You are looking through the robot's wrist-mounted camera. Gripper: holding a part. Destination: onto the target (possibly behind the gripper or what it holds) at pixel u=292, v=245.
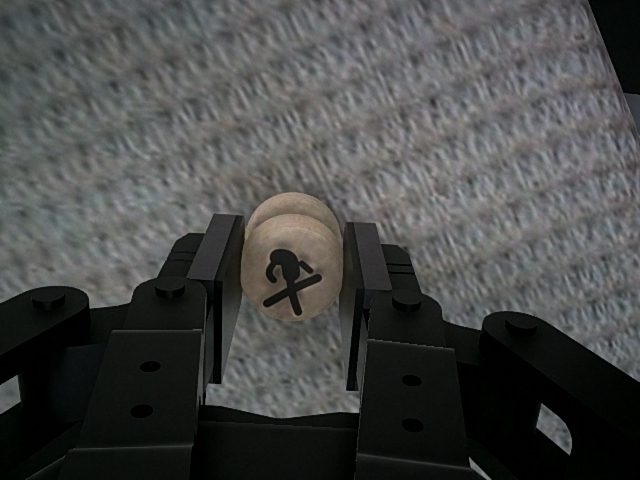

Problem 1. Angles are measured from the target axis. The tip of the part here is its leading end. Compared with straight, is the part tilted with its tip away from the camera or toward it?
It's tilted with its tip toward the camera.

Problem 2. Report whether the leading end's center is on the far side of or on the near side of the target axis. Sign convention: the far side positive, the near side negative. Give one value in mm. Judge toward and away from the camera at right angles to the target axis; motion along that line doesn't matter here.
0.3

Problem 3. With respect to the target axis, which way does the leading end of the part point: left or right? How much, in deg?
0 deg

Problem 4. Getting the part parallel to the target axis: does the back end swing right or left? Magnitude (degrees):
0 deg

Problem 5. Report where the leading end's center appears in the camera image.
[293, 258]

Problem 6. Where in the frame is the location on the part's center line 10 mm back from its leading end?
[291, 276]

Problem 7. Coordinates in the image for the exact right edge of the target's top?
[338, 249]

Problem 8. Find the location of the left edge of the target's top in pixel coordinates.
[245, 241]

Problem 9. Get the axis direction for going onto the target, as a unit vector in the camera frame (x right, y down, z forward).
[-0.02, -0.26, 0.97]

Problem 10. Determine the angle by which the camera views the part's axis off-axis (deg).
24

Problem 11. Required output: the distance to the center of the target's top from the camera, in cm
17.4 cm

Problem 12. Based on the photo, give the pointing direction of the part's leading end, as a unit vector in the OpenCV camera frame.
[-0.01, -0.38, 0.92]

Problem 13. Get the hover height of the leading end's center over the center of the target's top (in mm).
10.3

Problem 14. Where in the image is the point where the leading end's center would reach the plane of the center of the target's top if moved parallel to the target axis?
[293, 246]

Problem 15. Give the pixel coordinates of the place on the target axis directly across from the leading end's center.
[291, 256]

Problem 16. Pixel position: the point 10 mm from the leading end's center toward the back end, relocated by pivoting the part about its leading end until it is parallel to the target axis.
[292, 270]
